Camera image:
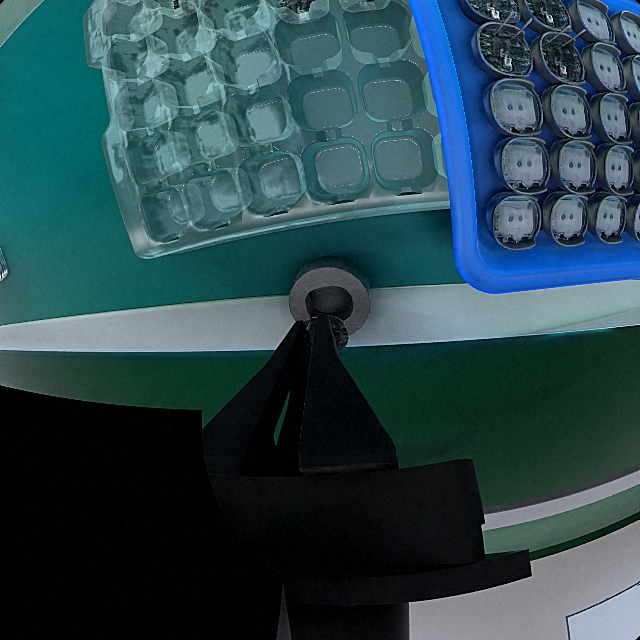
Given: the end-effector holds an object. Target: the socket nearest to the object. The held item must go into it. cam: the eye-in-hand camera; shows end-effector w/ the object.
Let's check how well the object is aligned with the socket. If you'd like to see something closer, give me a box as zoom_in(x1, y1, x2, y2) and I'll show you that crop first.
zoom_in(270, 280, 370, 380)
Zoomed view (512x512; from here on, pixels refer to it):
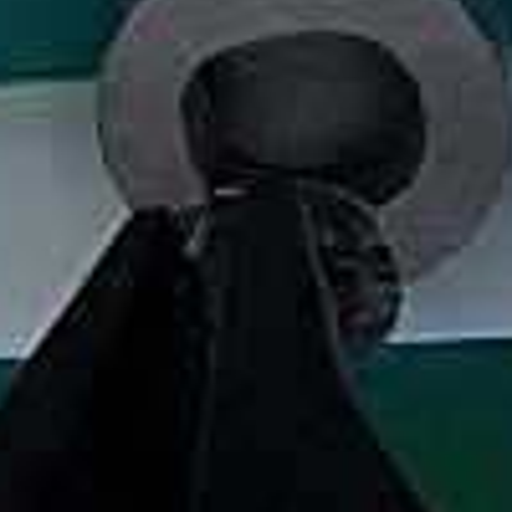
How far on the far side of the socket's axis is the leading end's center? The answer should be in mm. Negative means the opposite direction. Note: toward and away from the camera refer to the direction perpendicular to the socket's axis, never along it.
+4
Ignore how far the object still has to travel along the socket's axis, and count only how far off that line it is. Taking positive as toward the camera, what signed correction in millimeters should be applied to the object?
+4 mm
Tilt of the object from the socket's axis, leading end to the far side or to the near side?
far side
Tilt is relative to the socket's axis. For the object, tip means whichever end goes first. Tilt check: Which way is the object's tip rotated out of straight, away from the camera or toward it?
The tip is rotated 7° away from the camera.
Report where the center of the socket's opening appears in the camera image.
(302, 130)
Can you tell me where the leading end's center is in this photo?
(271, 285)
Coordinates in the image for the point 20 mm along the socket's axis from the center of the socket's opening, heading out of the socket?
(282, 227)
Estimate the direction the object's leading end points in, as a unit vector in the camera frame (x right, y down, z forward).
[0.10, -0.40, 0.91]
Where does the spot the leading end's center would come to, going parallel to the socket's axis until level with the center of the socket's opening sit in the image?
(297, 158)
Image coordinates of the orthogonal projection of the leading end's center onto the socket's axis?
(276, 255)
